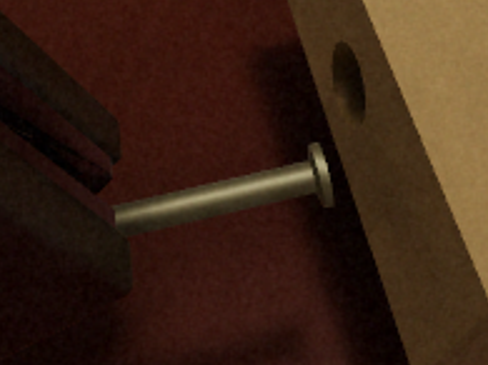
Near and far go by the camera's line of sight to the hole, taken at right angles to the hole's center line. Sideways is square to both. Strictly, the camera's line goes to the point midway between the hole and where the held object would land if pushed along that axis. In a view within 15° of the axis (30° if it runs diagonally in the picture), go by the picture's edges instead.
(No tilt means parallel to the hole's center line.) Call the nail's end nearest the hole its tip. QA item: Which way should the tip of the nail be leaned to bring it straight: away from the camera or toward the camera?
The tip should be leaned 11° away from the camera.
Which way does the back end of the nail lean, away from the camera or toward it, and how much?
Away from the camera, 11 degrees.
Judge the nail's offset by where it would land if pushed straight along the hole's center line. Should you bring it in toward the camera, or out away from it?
Out away from it
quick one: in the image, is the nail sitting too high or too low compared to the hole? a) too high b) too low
b
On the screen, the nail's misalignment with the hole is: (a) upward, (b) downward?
(b) downward
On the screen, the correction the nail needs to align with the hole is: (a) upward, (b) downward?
(a) upward
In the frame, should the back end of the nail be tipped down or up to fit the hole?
up
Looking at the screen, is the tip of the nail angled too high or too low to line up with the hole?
Too high
